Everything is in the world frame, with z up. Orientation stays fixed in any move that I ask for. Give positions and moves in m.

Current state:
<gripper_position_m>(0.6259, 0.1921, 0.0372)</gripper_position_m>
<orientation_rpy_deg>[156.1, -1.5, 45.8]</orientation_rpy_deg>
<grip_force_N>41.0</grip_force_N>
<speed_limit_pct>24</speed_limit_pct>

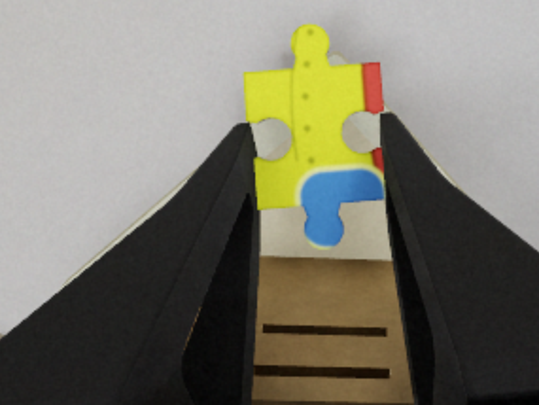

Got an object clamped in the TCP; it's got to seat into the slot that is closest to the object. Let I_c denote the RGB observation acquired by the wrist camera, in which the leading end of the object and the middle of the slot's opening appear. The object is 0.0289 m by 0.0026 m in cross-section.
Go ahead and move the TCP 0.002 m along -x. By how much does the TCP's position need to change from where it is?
(-0.0020, 0.0000, 0.0000)
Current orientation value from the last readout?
[156.1, -1.5, 45.8]
